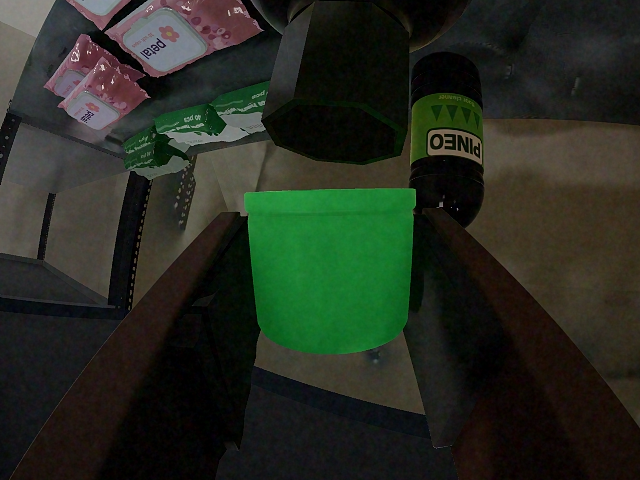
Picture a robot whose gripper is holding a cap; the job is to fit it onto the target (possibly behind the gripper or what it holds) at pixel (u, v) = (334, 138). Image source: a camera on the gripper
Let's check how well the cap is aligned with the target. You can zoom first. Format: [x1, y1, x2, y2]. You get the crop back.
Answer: [200, 70, 520, 390]
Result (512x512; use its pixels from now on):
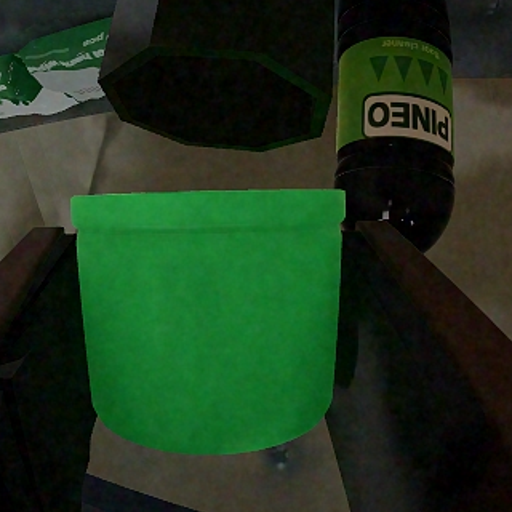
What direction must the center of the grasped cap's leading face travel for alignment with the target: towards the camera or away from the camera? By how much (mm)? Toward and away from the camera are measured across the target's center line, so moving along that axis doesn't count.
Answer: Towards, 6 mm
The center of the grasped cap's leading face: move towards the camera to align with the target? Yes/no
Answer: Yes
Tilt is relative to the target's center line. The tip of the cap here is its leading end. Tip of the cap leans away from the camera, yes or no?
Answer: No
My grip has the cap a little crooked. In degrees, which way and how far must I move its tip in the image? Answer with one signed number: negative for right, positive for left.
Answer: -9°
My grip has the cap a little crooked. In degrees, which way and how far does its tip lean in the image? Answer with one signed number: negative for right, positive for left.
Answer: 9°
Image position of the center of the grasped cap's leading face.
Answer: (207, 190)
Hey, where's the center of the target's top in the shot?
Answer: (215, 109)
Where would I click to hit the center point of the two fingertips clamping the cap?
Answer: (211, 320)
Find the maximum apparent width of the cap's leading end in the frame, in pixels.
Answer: 275 px
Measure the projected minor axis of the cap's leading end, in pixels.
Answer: 3 px
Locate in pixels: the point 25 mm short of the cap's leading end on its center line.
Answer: (212, 401)
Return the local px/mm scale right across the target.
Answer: 9.6
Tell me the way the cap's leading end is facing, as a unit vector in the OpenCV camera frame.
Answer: [-0.03, -0.99, -0.16]
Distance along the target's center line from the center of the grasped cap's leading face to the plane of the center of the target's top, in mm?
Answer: 7 mm
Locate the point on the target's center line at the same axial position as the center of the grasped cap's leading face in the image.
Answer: (206, 174)
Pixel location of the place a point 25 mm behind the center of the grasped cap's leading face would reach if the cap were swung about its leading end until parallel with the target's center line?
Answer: (177, 417)
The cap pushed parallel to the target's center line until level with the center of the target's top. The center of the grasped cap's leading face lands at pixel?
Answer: (215, 130)
